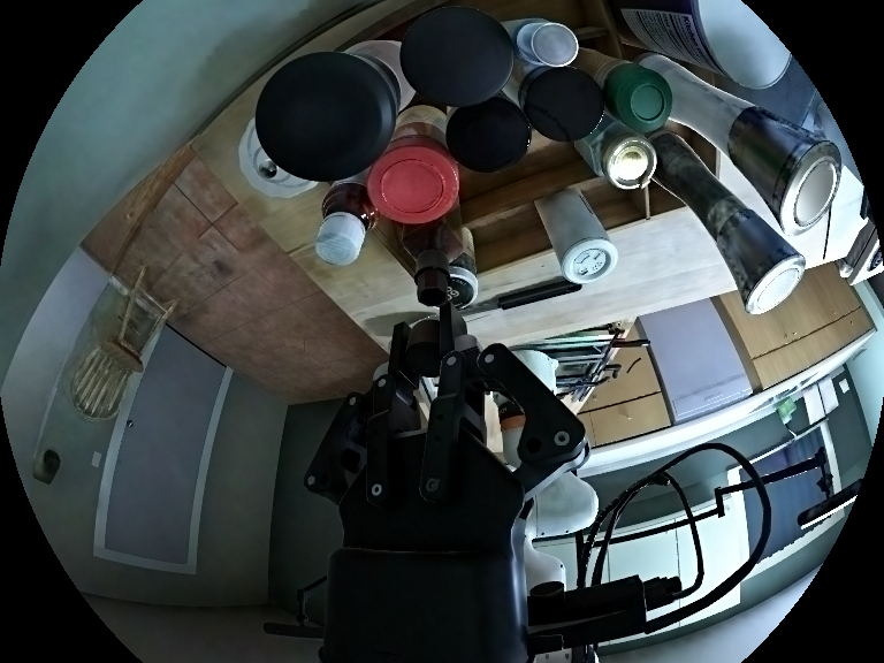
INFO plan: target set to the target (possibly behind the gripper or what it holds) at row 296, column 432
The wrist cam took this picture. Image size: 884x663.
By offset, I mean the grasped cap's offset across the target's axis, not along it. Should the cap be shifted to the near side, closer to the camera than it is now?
No
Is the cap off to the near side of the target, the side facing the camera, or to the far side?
near
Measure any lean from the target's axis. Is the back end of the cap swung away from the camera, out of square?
No
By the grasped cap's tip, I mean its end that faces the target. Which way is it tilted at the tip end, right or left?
right
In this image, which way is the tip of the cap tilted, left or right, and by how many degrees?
Right, 5 degrees
